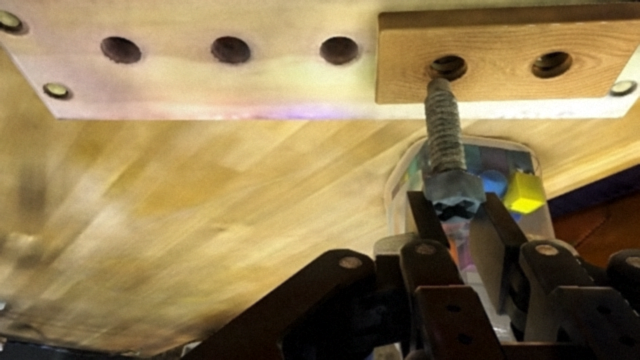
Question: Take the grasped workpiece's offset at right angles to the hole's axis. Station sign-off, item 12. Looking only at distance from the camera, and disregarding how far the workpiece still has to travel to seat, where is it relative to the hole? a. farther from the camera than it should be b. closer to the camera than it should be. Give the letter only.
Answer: a
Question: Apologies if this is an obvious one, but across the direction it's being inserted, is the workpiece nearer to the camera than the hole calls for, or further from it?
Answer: further
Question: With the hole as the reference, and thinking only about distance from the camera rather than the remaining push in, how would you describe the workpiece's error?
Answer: Further from the camera than the target
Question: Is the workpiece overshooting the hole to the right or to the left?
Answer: left
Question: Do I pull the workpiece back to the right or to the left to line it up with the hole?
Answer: right
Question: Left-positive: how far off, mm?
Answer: 4.0 mm
